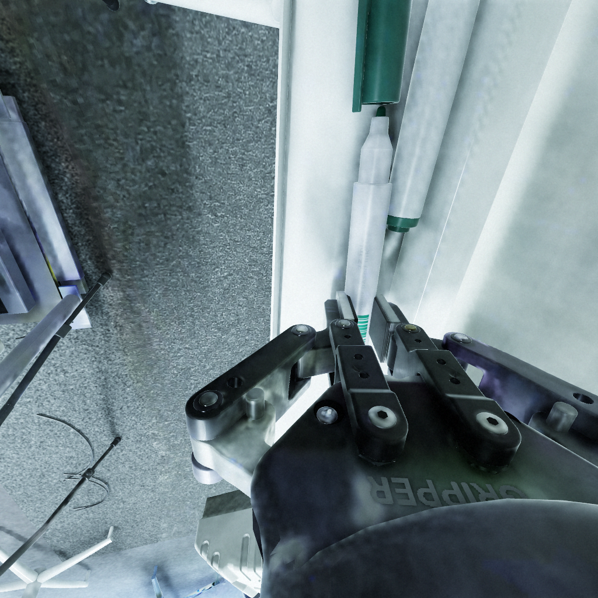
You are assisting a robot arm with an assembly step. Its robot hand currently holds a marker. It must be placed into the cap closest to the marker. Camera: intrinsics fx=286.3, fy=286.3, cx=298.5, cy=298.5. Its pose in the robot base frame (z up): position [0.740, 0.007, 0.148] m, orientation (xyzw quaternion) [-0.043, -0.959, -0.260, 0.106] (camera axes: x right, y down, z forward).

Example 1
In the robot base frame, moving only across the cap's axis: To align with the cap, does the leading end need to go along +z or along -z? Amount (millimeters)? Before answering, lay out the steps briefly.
Move right ≈ -2.1 mm, along [-0.90, 0.00, 0.44]
Move farther from the camera ≈ -4.9 mm, along [-0.44, -0.01, -0.90]
z: -2.1 × 0.44 + -4.9 × -0.9 = 3.5 mm
Answer: +z, 3.5 mm
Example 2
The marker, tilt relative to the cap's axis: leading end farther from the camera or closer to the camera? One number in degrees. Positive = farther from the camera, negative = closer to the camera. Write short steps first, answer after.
Leading end at (381, 106)
50 mm back along its center line: (367, 226)
If it were straight, that would be at (369, 224)
The difference has a component of 2.6 px closer to the camera
At about 0.58 px/mm, that's 2.6 / 0.58 = 4.5 mm
Its tail end leans asin(4.5 / 50) = 5° that way, so its leading end points farther from the camera
Answer: 5
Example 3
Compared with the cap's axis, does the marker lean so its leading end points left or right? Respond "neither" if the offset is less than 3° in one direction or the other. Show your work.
Leading end at (381, 106)
50 mm back along its center line: (367, 226)
If it were straight, that would be at (369, 224)
The difference has a component of 1.7 px left
At about 2.03 px/mm, that's 1.7 / 2.03 = 0.8 mm
Its tail end leans asin(0.8 / 50) = 1° that way, so its leading end points right
Answer: neither
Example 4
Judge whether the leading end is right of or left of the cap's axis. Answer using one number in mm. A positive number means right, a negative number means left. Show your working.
Leading end at (381, 106), cap at (376, 103)
Gap along the axis ≈ 0.8 mm
Pushed straight in, it lands at (382, 104)
Its miss has a component of 5.2 px right
Scale that way ≈ 2.5 px/mm
Offset = 5.2 / 2.5 = 2.1 mm
Answer: 2.1
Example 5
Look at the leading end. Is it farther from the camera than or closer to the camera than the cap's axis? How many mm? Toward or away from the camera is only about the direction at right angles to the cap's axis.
Unclear from this view: probably between 6.0 mm closer and 21.0 mm farther. A closer look or another angle would help.
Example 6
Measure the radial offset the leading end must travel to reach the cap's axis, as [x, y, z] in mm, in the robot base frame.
[4.0, 0.0, 3.5]
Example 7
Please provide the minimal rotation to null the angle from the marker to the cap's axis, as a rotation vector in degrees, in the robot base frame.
[-4, 0, 3]
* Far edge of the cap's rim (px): (376, 104)
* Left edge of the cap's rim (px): (359, 104)
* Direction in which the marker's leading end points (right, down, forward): [0.01, -0.90, -0.44]
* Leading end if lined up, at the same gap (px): (376, 105)
